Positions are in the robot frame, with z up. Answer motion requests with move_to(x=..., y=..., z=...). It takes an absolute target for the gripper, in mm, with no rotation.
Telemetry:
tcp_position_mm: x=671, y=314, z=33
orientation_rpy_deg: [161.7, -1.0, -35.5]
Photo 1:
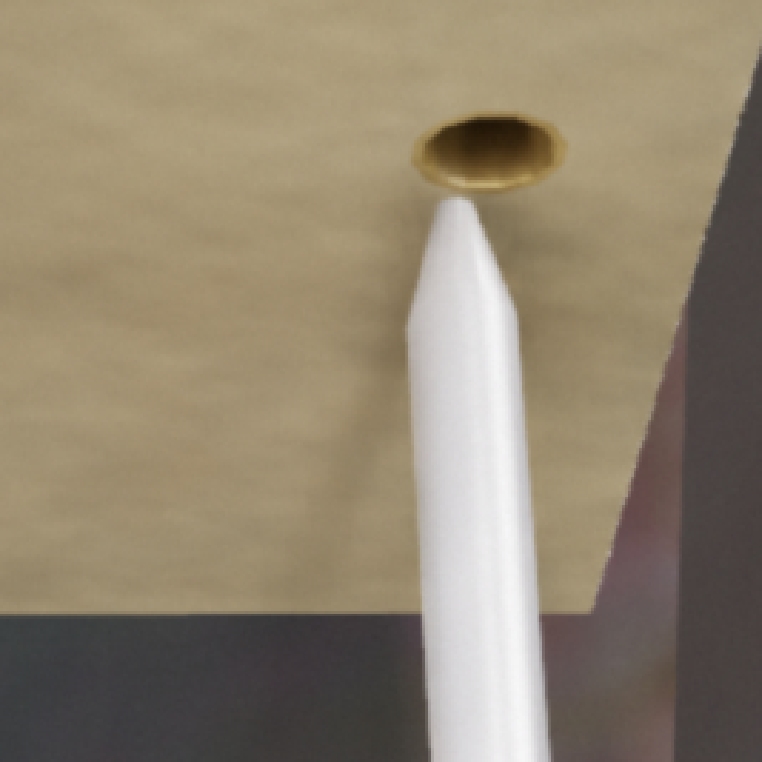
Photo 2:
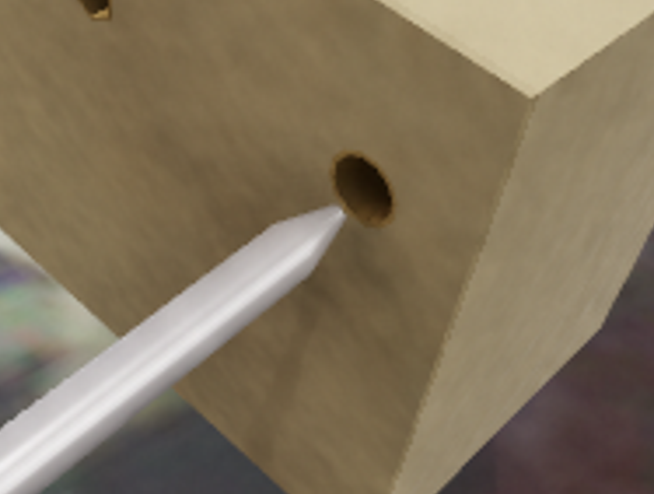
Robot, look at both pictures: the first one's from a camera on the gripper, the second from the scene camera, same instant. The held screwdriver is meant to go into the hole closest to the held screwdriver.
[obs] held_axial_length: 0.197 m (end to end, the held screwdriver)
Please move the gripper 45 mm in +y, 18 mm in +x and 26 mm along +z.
move_to(x=689, y=359, z=59)
